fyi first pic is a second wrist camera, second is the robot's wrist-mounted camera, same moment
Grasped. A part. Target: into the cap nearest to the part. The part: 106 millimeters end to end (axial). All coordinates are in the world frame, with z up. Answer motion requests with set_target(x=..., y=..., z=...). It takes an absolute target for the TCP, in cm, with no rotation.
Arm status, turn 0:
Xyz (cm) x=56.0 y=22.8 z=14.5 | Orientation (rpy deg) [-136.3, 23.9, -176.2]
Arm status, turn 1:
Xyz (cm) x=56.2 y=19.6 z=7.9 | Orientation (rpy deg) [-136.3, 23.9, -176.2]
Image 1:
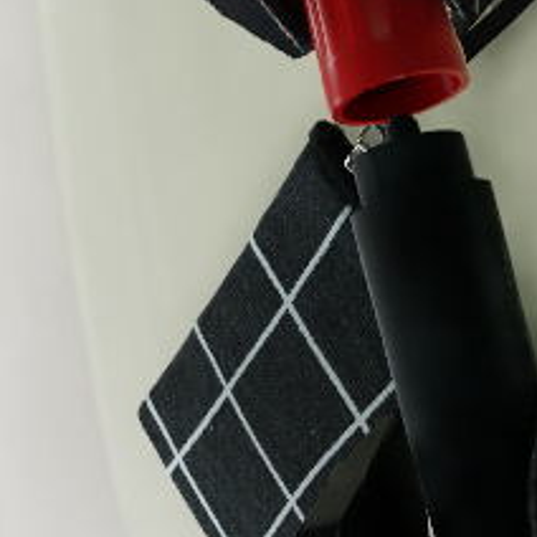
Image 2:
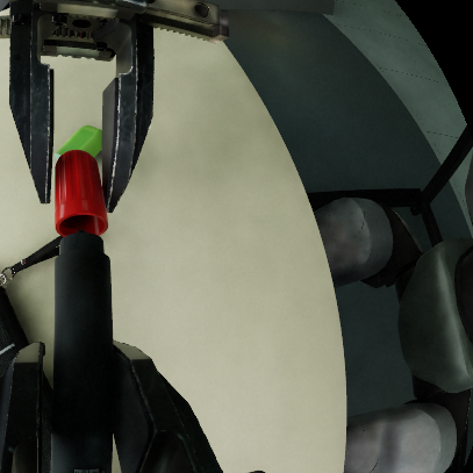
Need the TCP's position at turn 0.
x=56.0 y=22.8 z=14.5

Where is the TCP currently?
x=56.2 y=19.6 z=7.9

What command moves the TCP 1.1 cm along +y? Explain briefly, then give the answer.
Now at x=56.2 y=19.6 z=7.9
Move by x=0.0 y=1.1 z=0.0
x: 56.2 + 0.0 = 56.2
y: 19.6 + 1.1 = 20.7
z: 7.9 + 0.0 = 7.9
Final answer: set_target(x=56.2, y=20.7, z=7.9)
